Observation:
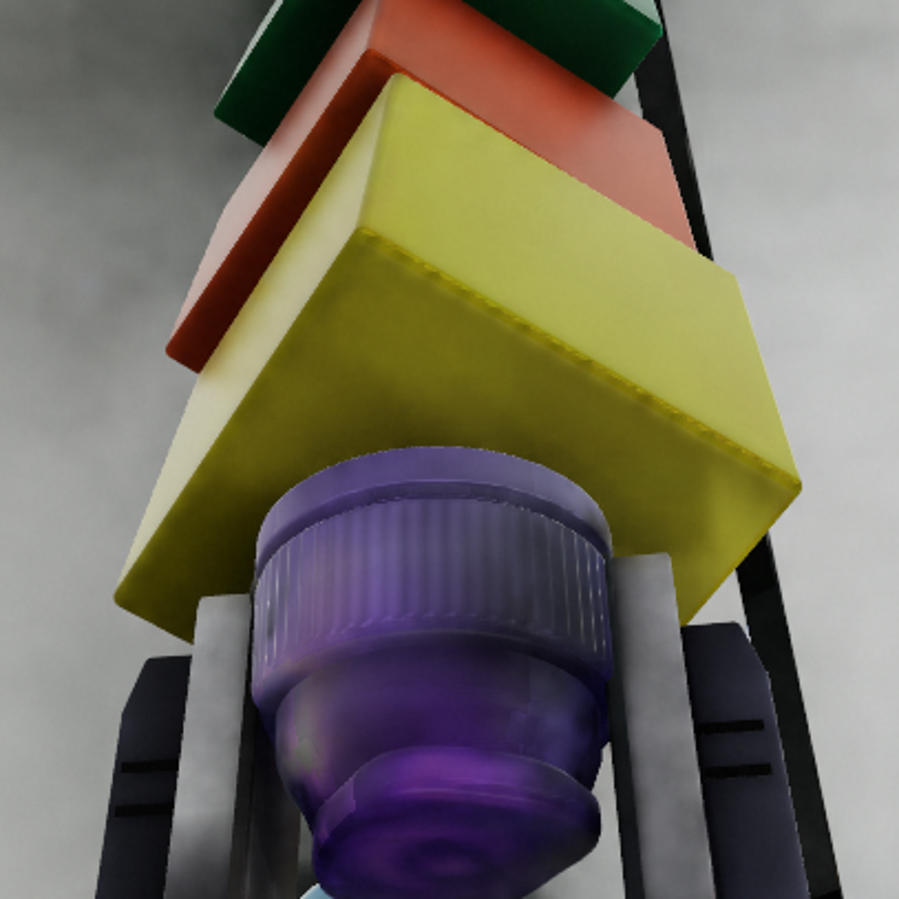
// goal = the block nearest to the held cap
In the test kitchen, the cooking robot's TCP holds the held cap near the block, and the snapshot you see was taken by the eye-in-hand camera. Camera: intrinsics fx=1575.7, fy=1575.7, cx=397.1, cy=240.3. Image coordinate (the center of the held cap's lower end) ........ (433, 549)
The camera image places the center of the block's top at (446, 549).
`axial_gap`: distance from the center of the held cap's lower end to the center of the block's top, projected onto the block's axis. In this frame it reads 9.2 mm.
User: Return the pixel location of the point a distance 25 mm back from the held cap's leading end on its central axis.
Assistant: (440, 817)
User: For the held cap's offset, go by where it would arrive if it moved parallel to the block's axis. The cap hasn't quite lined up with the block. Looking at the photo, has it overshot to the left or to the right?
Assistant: It has overshot to the left.
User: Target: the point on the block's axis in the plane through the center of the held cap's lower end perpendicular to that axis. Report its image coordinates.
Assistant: (441, 606)
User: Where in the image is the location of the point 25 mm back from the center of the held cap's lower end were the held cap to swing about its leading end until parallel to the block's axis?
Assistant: (418, 735)
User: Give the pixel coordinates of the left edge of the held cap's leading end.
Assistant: (257, 547)
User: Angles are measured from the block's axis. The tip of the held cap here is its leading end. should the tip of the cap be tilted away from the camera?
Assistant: yes
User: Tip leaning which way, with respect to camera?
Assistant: Toward the camera.
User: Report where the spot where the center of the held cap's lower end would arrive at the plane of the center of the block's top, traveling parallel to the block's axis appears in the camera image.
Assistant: (438, 494)
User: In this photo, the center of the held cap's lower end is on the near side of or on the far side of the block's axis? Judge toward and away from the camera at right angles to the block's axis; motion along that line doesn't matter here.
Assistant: Near side
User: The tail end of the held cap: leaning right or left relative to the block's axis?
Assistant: Right
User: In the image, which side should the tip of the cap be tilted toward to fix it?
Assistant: Right
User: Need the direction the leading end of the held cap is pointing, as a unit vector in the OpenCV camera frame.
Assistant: [0.00, -0.72, 0.70]
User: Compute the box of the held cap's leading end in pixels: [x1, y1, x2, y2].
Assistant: [257, 444, 610, 638]
